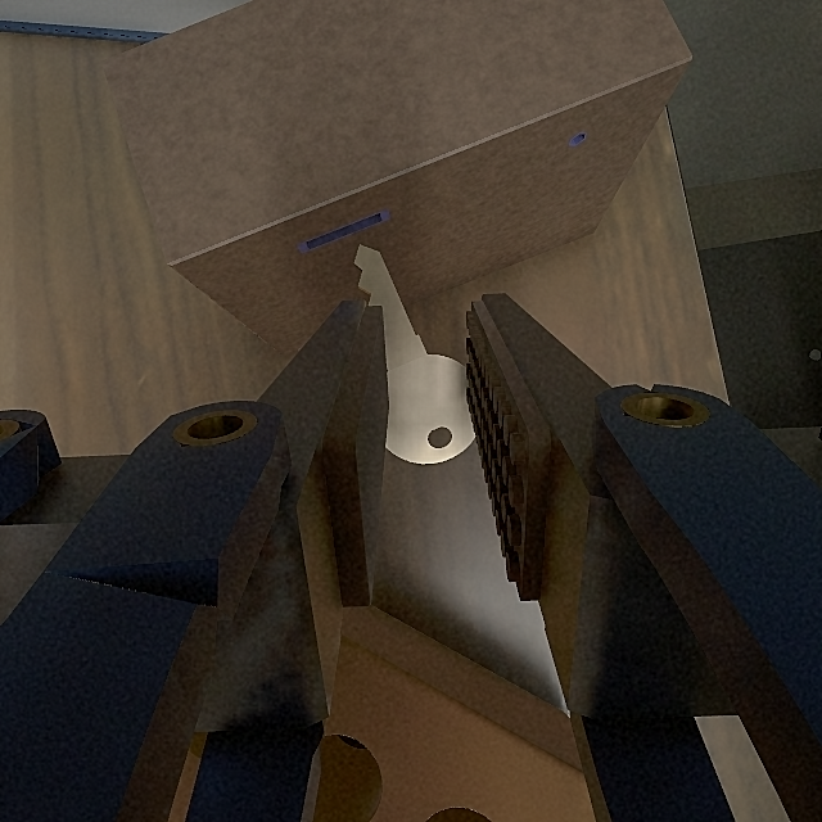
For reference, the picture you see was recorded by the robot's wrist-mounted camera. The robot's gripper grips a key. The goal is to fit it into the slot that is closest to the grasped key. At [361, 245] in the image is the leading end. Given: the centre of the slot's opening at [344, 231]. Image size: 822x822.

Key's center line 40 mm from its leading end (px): [436, 433]
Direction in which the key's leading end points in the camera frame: [-0.37, -0.93, 0.06]
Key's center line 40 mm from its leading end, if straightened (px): [434, 433]
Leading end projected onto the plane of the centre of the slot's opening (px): [351, 221]

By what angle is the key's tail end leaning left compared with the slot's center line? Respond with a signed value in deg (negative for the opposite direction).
-1

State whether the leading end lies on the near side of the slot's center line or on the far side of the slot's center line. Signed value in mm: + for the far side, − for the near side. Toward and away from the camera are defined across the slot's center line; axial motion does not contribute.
-2.8

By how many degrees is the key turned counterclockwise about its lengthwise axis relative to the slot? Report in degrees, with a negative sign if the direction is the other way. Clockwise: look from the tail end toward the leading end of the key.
-1

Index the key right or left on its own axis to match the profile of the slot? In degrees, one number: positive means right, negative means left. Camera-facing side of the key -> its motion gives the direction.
-1

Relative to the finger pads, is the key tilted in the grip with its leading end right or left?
Left

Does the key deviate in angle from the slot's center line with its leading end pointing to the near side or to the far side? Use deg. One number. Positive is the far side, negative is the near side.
-6

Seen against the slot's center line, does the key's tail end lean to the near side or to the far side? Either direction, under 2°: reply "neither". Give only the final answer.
Far side

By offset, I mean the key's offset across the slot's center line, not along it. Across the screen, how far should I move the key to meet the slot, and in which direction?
2.2 mm to the left

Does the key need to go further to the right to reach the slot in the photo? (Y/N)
N
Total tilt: 6°
